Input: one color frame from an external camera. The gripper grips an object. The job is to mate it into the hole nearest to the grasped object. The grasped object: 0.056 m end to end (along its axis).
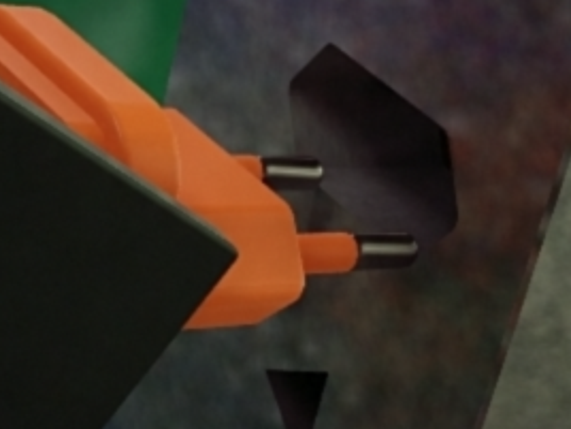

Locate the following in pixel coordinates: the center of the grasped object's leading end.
(362, 210)

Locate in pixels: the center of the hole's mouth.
(367, 150)

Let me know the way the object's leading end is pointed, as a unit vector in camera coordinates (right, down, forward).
[0.72, -0.03, 0.69]

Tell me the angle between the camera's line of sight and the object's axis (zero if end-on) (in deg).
49°

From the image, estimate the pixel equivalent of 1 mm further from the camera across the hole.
5.3

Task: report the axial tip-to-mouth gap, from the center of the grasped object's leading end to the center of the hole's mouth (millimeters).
1 mm

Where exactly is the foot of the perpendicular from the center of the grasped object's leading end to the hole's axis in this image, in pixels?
(358, 150)

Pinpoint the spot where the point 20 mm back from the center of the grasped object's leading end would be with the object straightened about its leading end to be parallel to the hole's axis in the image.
(201, 214)

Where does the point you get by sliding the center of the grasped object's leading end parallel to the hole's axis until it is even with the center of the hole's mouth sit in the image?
(371, 209)

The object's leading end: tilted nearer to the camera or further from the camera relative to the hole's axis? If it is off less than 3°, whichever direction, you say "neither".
Further

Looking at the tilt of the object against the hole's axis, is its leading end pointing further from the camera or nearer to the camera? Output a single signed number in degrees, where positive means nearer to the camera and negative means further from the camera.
-5

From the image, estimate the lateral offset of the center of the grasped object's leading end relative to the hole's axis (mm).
7 mm
